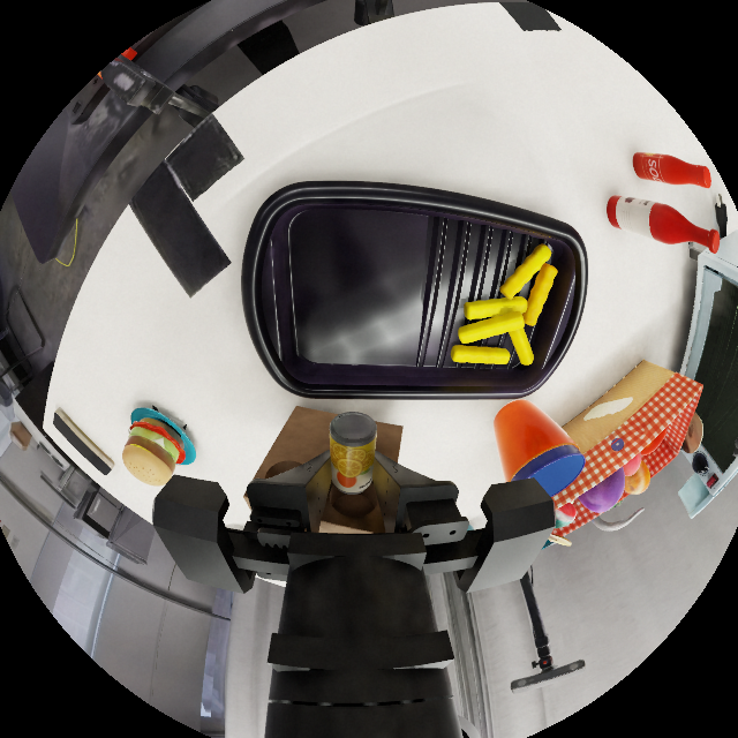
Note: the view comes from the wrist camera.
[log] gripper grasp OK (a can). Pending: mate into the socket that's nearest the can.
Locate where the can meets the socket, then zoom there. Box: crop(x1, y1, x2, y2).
crop(280, 410, 450, 580)
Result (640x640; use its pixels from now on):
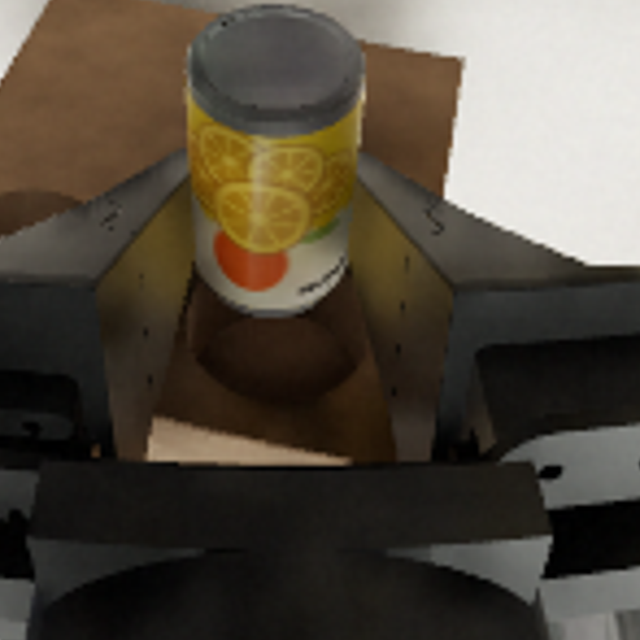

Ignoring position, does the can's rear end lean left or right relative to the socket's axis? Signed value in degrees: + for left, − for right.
0

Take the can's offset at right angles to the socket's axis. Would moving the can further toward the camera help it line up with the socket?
Yes

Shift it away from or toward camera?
Toward

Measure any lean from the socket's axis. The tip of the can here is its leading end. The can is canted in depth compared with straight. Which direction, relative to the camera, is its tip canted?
Toward the camera

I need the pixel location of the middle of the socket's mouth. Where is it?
[279, 321]

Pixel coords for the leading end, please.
[270, 269]

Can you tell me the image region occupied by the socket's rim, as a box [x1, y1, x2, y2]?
[186, 246, 371, 403]

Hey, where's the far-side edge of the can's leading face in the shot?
[272, 222]

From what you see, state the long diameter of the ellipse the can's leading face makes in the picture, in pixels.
128 px

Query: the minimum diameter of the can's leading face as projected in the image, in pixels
98 px

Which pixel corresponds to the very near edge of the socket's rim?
[276, 403]

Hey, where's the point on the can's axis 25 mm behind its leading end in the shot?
[272, 180]

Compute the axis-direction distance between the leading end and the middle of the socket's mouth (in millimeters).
1.6 mm

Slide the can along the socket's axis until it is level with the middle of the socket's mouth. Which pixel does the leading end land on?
[270, 274]

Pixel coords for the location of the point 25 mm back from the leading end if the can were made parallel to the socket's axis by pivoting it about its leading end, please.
[273, 190]
